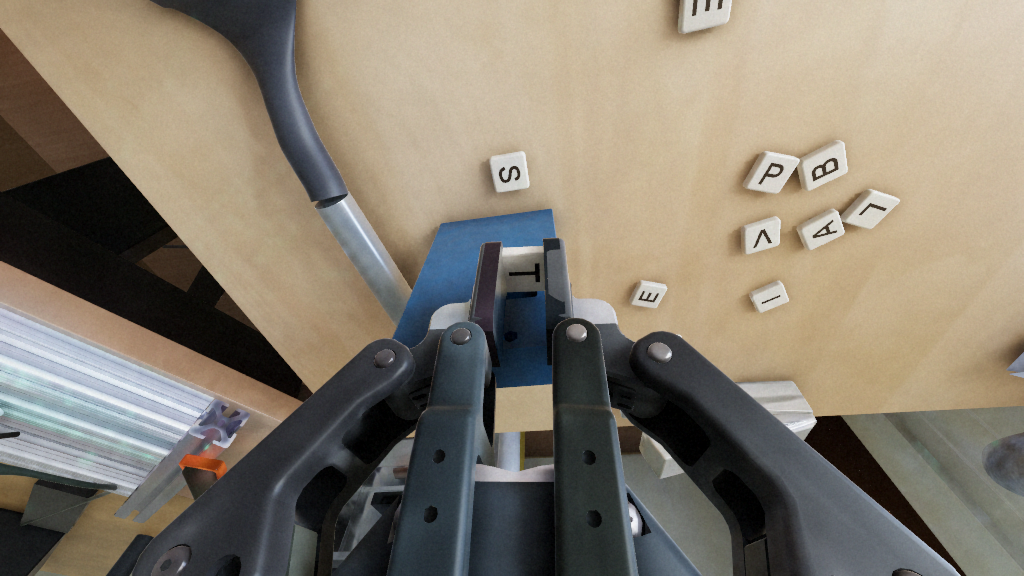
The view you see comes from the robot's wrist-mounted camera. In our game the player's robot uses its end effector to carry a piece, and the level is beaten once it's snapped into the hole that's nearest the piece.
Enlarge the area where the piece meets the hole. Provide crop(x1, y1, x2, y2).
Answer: crop(460, 190, 610, 340)
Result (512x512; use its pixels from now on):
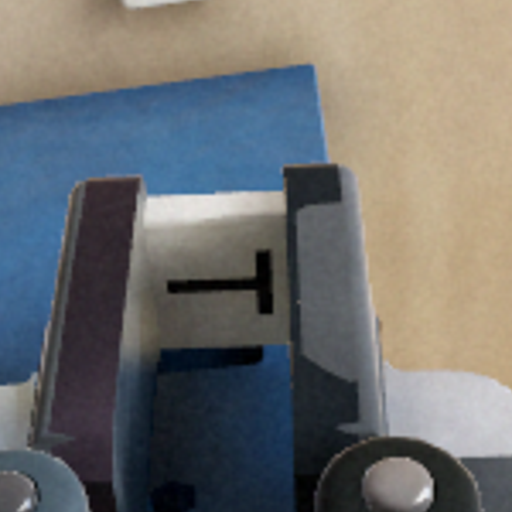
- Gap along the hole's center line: 4.5 mm
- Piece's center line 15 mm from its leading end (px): [216, 234]
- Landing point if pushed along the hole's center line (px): [229, 368]
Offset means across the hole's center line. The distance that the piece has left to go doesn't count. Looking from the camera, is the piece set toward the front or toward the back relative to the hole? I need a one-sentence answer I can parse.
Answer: It is set toward the front.
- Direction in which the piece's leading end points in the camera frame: [0.08, 0.73, 0.68]
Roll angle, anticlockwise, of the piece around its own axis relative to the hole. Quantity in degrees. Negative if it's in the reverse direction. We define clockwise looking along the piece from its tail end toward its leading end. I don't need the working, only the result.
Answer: -1
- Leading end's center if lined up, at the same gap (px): [172, 327]
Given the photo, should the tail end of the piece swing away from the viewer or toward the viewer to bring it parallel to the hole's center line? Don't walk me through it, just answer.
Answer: Away
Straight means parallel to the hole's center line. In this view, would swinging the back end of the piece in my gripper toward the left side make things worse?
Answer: No
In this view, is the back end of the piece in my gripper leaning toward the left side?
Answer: No
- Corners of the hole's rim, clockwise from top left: [96, 351], [263, 333], [264, 363], [92, 381]
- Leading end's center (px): [224, 338]
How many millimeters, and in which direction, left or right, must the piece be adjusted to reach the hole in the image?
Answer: 5.7 mm, left
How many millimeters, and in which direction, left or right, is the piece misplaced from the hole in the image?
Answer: 5.7 mm, right
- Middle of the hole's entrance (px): [178, 357]
